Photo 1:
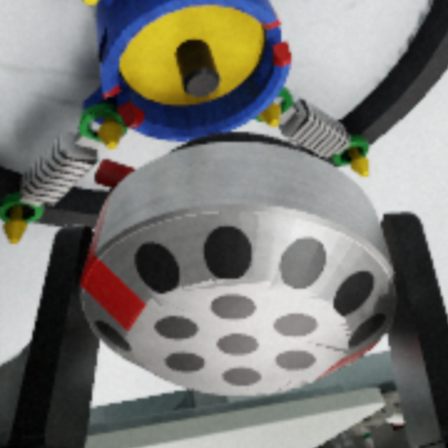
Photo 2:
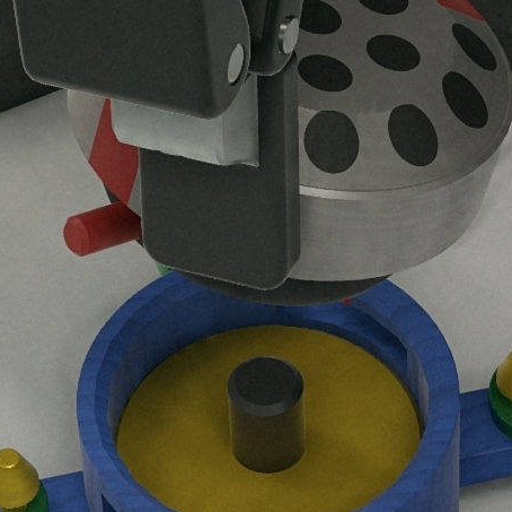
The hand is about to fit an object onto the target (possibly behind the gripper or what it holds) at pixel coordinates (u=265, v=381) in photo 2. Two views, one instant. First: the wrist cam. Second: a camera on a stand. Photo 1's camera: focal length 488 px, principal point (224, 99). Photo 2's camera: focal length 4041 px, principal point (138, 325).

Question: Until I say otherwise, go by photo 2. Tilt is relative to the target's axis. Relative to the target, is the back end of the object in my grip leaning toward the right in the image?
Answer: Yes

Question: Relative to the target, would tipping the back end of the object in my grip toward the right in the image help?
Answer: No

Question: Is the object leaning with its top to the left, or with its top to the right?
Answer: Top to the right

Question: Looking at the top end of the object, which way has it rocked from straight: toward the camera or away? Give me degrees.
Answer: Away from the camera, 8°

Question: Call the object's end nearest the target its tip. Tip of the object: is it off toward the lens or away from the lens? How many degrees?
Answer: Toward the lens, 8°

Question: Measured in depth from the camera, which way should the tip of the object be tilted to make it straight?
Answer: Away from the camera
